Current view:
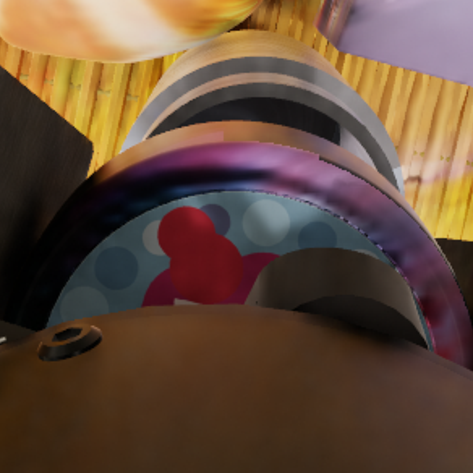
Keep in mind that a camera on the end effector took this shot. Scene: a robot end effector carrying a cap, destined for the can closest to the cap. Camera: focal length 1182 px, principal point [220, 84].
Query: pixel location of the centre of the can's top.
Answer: [260, 224]
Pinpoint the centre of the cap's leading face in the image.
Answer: [236, 334]
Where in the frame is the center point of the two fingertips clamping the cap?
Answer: [249, 218]
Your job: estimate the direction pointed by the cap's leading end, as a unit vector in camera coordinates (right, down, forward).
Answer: [0.01, -0.10, 0.99]
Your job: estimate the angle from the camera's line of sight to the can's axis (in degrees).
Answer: 14
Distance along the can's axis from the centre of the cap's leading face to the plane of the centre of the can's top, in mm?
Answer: Unclear from nearly end-on: probably 25 to 42 mm. A look from the side would settle it.
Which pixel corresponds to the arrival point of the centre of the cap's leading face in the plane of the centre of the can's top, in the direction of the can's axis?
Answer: [235, 261]
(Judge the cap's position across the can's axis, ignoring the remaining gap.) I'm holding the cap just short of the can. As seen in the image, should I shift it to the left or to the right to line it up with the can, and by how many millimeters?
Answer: To the right, 3.5 mm
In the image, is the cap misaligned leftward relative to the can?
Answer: Yes
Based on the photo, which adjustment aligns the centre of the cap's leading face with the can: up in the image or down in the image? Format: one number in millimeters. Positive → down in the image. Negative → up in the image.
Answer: -5.4
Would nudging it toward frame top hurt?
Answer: No
